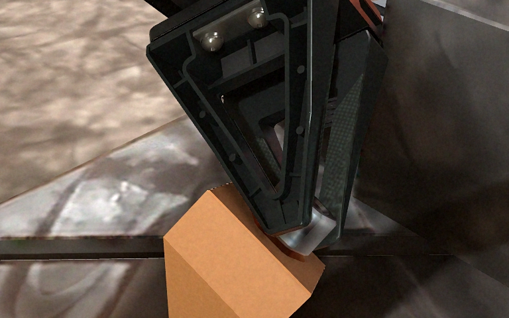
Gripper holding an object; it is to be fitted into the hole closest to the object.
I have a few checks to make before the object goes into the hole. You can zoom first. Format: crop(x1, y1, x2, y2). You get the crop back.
crop(220, 170, 340, 290)
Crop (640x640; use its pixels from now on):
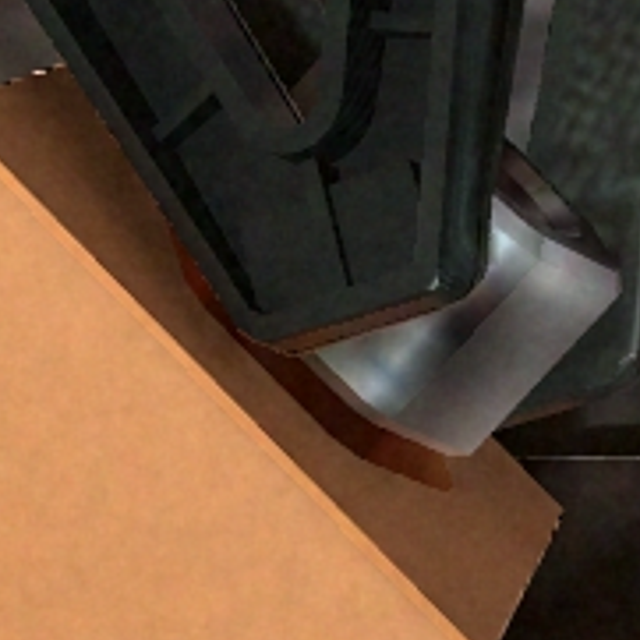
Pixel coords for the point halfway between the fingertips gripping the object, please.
[469, 332]
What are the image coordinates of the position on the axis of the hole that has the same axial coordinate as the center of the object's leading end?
[319, 330]
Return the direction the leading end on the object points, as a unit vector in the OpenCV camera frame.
[-0.65, 0.74, 0.17]
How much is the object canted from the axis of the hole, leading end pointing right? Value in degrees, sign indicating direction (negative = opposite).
2.4
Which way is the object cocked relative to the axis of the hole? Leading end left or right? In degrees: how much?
right, 2.4°
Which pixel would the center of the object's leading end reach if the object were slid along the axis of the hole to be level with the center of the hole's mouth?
[311, 348]
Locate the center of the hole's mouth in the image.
[306, 343]
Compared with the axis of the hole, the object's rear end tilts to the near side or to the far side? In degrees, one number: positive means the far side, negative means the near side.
1.5
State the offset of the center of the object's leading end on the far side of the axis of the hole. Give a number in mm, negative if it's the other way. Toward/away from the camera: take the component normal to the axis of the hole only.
-0.1
